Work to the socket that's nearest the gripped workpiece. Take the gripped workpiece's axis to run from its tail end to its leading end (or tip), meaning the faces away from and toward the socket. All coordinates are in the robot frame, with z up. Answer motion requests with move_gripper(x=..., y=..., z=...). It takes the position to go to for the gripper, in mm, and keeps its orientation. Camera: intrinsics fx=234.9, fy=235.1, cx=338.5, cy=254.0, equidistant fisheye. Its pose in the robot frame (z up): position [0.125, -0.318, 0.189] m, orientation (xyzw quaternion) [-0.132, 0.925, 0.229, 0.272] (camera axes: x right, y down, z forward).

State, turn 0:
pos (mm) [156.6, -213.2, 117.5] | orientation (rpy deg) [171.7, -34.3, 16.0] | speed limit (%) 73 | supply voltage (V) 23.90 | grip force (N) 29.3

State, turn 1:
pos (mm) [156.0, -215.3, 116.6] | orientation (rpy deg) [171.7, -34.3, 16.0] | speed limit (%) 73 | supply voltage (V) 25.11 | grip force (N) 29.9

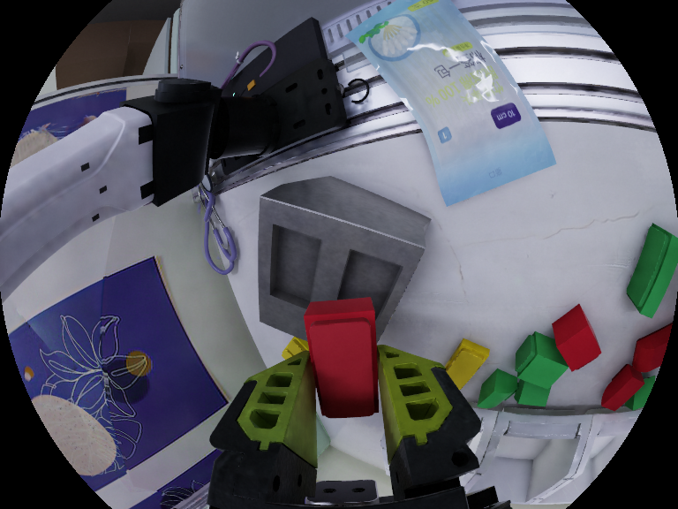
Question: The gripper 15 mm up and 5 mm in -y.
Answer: move_gripper(x=156.0, y=-220.3, z=131.6)
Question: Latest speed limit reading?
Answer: 73%
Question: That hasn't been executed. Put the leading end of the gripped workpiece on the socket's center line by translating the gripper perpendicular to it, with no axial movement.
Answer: move_gripper(x=156.2, y=-215.3, z=116.7)
